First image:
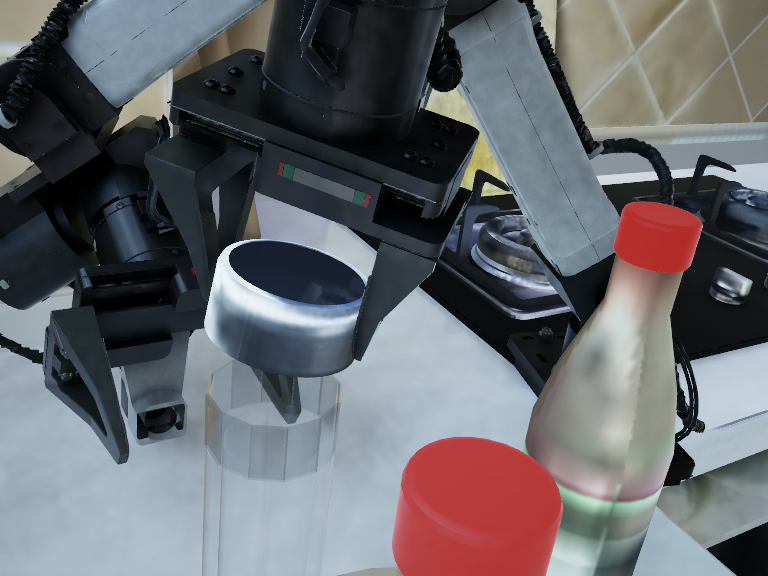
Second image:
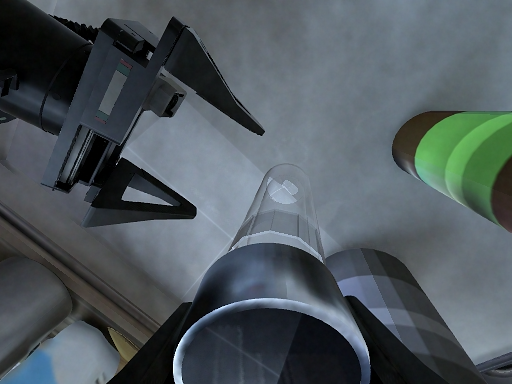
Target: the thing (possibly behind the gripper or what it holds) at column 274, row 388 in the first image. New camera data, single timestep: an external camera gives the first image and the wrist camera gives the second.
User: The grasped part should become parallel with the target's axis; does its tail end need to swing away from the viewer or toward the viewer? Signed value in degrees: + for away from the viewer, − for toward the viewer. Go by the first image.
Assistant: -1

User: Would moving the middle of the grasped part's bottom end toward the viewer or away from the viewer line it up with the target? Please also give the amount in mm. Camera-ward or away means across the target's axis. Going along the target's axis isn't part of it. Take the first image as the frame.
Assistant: 4.1 mm toward

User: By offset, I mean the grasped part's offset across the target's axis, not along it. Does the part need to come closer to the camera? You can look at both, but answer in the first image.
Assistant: Yes.

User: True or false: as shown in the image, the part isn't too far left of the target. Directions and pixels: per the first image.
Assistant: True

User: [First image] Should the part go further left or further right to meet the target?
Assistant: left

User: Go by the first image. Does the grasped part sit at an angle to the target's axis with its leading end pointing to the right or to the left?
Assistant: Left

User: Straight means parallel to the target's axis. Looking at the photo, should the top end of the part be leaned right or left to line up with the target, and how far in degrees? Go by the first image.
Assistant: Left, 9°

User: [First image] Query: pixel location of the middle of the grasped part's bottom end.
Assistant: (281, 335)

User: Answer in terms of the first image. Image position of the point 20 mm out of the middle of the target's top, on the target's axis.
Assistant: (277, 349)

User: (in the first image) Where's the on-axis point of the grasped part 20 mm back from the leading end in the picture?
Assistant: (292, 294)

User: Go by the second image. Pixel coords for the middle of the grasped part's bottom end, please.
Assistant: (268, 306)

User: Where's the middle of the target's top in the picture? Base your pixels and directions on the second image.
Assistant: (273, 276)

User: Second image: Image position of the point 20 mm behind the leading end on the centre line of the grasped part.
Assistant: (269, 348)

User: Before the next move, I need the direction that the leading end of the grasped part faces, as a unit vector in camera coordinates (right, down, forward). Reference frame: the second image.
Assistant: [0.04, -0.27, 0.96]

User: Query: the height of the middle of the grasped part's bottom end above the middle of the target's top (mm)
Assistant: 24.9

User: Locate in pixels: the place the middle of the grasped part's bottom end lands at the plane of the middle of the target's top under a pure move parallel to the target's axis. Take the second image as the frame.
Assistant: (273, 270)

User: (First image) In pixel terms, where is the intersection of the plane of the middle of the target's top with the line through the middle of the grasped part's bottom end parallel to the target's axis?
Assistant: (278, 383)

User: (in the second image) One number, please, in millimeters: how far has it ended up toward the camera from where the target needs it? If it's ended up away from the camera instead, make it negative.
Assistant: +4.3 mm

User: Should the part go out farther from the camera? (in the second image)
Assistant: Yes

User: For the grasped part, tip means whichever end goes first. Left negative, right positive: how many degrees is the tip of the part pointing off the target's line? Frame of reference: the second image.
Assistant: -8°

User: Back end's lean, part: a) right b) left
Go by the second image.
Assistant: a
